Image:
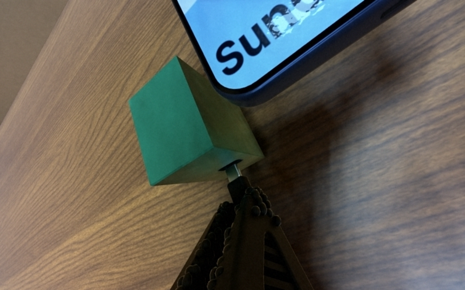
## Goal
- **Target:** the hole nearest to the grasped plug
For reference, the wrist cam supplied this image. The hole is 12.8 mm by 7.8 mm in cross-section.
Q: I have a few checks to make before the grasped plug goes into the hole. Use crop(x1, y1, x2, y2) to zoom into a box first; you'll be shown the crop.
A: crop(190, 120, 290, 220)
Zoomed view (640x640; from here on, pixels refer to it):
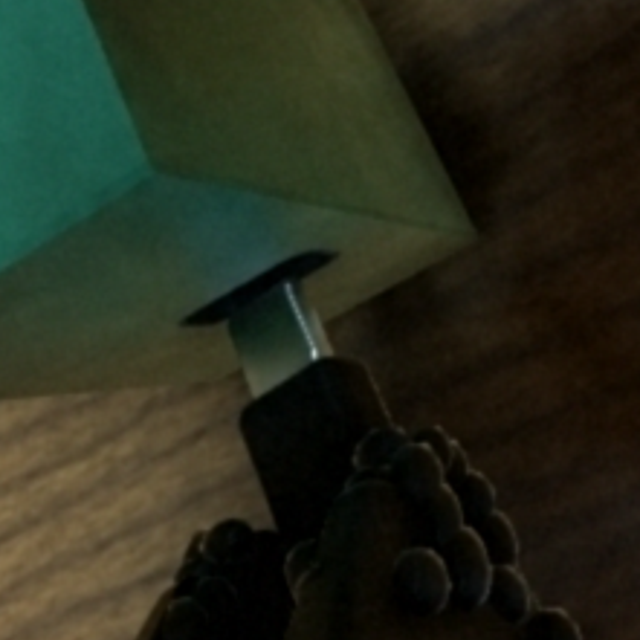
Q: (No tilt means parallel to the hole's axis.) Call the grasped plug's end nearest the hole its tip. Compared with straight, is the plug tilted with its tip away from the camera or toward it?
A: It's tilted with its tip away from the camera.
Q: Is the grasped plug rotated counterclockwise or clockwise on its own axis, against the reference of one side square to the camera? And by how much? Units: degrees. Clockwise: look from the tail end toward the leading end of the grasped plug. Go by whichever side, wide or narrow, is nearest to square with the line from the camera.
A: 36° counterclockwise
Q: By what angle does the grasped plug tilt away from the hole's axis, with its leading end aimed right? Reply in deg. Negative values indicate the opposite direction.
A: 1
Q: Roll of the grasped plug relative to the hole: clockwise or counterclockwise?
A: Counterclockwise
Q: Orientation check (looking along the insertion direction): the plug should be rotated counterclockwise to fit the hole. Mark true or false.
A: False
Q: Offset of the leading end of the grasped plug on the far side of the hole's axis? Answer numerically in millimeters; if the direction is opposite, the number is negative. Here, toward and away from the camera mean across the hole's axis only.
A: 0.3
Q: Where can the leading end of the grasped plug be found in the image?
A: (260, 297)
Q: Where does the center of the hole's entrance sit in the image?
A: (259, 289)
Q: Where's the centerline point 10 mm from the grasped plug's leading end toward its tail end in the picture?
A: (306, 408)
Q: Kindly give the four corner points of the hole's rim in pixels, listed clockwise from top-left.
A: (174, 323), (301, 250), (342, 255), (222, 323)
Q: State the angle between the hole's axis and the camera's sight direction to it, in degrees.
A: 77
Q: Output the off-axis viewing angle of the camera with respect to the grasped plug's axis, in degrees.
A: 71
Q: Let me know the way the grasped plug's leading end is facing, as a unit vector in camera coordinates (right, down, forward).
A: [-0.37, -0.83, 0.42]
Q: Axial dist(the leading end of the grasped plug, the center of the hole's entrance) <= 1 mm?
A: Yes
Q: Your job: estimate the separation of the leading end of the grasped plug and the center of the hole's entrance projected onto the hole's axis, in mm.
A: 0.6
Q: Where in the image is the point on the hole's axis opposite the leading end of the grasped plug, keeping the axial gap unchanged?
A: (262, 295)
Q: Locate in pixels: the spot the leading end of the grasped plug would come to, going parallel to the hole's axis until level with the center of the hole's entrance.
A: (258, 290)
